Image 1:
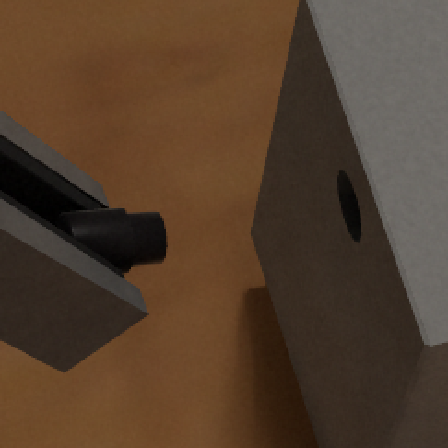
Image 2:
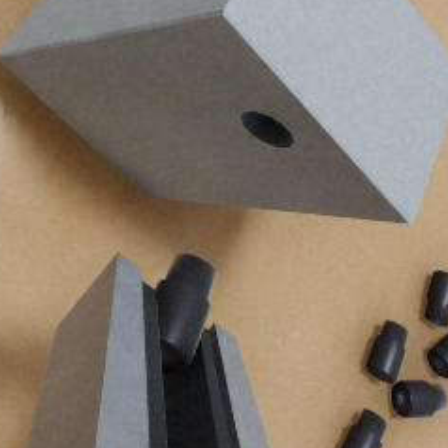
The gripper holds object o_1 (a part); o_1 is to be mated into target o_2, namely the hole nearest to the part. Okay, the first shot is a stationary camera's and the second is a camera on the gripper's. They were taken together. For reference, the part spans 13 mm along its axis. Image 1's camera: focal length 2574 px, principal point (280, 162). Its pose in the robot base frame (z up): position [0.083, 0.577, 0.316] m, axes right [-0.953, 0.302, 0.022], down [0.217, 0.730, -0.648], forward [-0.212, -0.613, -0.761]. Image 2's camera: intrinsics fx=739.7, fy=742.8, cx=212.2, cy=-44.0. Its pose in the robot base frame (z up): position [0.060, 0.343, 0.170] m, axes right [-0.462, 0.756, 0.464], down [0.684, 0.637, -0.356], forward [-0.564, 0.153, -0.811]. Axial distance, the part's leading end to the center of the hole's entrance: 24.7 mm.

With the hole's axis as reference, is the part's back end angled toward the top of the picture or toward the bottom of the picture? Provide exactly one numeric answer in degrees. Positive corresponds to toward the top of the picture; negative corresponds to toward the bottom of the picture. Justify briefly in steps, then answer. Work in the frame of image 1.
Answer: Leading end at (158, 237)
10 mm back along its center line: (80, 244)
If it were straight, that would be at (79, 255)
The difference has a component of 11.0 px toward the top of the picture
At about 8.19 px/mm, that's 11.0 / 8.19 = 1.3 mm
Its back end leans asin(1.3 / 10) = 7° that way, so its leading end points toward the bottom of the picture
Answer: 7
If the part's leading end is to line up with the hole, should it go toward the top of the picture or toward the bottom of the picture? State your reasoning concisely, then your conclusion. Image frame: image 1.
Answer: Leading end at (158, 237), hole at (349, 206)
Gap along the axis ≈ 24.7 mm
Pushed straight in, it lands at (348, 193)
Its miss has a component of 12.6 px toward the top of the picture
Scale that way ≈ 7.97 px/mm
Offset = 12.6 / 7.97 = 1.6 mm
Answer: Down
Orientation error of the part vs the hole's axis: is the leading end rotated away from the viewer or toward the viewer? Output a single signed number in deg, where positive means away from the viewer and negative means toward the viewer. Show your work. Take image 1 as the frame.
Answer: Leading end at (158, 237)
10 mm back along its center line: (80, 244)
If it were straight, that would be at (79, 255)
The difference has a component of 1.8 px toward the viewer
At about 1.07 px/mm, that's 1.8 / 1.07 = 1.7 mm
Its back end leans asin(1.7 / 10) = 10° that way, so its leading end points away from the viewer
Answer: 10
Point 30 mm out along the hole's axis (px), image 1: (118, 259)
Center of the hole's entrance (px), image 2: (266, 129)
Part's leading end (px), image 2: (195, 267)
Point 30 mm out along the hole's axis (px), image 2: (176, 306)
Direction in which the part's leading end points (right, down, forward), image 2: [0.35, -0.59, 0.73]
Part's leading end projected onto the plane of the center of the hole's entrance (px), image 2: (268, 125)
